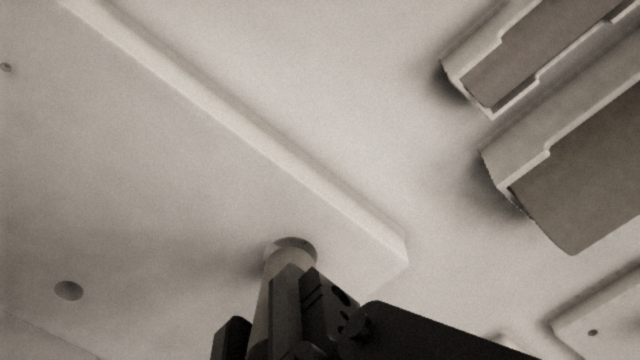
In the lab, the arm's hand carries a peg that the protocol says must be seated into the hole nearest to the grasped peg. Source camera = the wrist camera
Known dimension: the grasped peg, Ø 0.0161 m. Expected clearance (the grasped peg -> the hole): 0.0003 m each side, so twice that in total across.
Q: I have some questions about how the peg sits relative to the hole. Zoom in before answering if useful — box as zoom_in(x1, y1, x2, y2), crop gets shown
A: zoom_in(250, 200, 360, 310)
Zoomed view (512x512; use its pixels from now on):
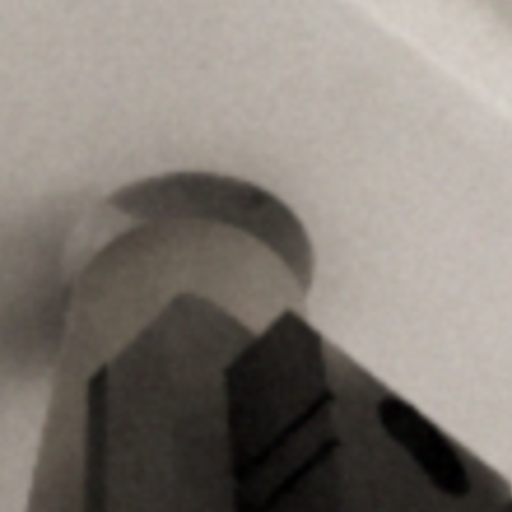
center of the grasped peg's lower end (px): [188, 323]
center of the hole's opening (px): [188, 268]
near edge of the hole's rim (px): [187, 173]
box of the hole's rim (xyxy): [64, 175, 311, 356]
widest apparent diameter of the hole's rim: 248 px
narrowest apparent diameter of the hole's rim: 181 px
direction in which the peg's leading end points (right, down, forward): [0.02, -0.34, 0.94]
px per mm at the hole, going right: 14.7
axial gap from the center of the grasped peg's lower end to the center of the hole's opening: 5.1 mm
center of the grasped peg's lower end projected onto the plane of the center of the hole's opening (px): [188, 271]
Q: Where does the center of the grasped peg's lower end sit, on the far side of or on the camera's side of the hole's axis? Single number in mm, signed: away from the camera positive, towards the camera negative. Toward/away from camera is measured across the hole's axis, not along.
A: 0.3
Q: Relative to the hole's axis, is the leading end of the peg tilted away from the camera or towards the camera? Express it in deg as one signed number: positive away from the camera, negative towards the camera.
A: 16
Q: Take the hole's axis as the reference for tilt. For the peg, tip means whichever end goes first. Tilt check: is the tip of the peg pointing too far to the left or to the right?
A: right
